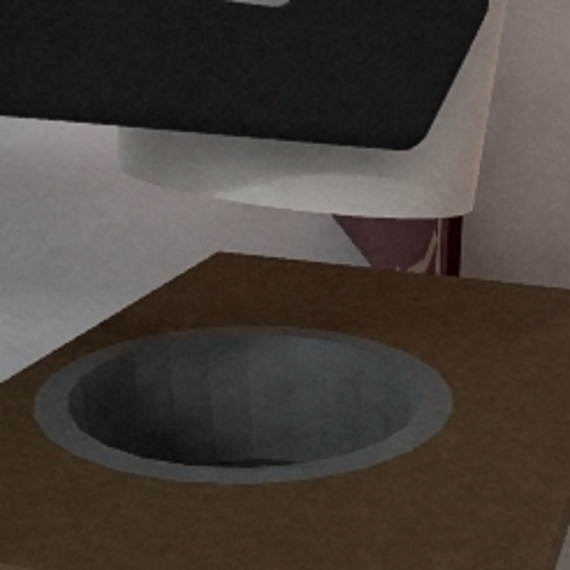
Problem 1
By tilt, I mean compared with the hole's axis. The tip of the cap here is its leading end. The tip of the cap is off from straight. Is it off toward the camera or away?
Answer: toward
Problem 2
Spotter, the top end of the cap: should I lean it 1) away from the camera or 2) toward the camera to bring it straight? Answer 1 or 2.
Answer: 2
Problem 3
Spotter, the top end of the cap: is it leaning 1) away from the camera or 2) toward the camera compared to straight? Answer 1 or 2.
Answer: 1
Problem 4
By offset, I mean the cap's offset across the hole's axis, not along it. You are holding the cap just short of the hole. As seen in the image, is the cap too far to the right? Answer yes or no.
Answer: Yes
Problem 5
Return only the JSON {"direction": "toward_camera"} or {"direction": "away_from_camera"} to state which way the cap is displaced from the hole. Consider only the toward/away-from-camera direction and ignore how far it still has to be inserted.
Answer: {"direction": "away_from_camera"}
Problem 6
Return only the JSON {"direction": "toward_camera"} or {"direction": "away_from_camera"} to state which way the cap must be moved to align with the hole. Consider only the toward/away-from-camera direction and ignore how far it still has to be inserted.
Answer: {"direction": "toward_camera"}
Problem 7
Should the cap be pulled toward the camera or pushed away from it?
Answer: pulled
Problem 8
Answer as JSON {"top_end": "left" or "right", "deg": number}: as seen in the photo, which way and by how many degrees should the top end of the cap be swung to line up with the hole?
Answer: {"top_end": "left", "deg": 6}
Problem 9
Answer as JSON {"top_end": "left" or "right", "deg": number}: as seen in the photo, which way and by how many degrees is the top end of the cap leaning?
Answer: {"top_end": "right", "deg": 6}
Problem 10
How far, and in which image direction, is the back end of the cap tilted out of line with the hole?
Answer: 6° to the right
